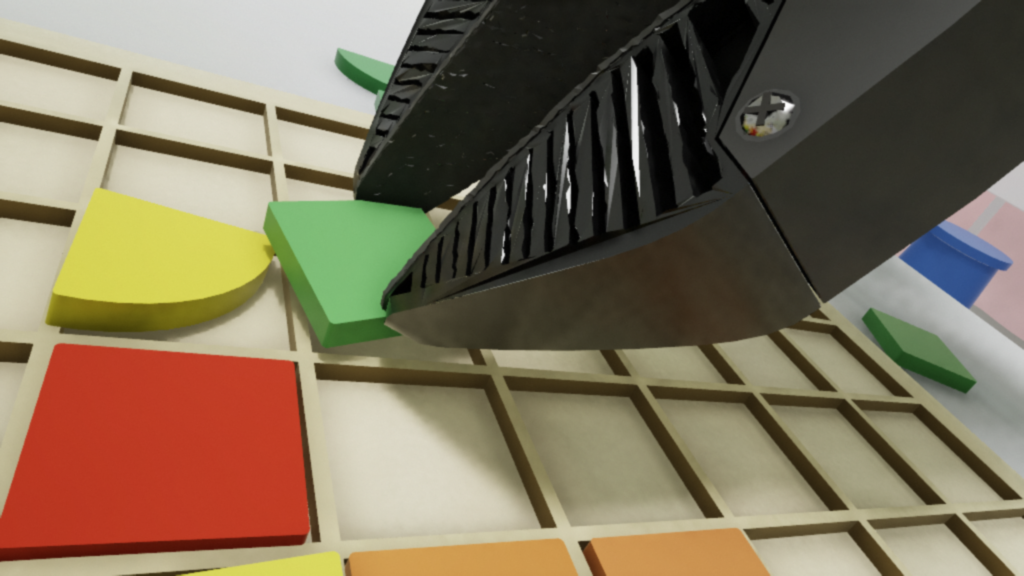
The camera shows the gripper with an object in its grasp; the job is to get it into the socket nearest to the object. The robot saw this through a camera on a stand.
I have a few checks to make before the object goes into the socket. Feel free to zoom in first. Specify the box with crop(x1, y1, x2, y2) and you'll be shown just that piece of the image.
crop(170, 110, 620, 560)
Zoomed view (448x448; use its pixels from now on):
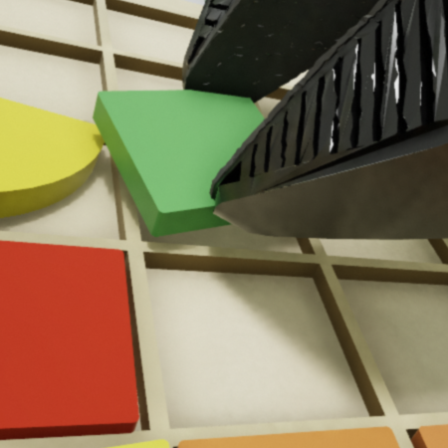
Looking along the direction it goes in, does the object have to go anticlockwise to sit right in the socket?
No
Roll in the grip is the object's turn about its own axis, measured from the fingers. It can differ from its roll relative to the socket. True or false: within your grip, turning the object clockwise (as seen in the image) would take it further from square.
False
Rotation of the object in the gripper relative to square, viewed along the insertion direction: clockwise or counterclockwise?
Counterclockwise
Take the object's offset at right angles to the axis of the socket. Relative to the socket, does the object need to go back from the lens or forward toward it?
Back from the lens, 1.3 mm.
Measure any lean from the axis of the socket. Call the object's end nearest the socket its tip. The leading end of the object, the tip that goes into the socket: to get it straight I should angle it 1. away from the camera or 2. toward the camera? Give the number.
2
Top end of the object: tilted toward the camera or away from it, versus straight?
Toward
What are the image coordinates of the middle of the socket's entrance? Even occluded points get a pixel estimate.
[217, 191]
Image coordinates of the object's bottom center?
[200, 164]
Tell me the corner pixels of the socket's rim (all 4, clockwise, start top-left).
[124, 132], [273, 155], [316, 255], [140, 241]
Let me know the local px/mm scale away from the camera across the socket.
3.3
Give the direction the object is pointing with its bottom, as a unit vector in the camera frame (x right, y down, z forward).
[-0.39, 0.72, 0.58]
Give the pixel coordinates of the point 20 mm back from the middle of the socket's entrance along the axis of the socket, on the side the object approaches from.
[254, 89]
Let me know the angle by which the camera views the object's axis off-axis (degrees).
51
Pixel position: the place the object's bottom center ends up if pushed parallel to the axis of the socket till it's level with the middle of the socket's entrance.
[192, 188]
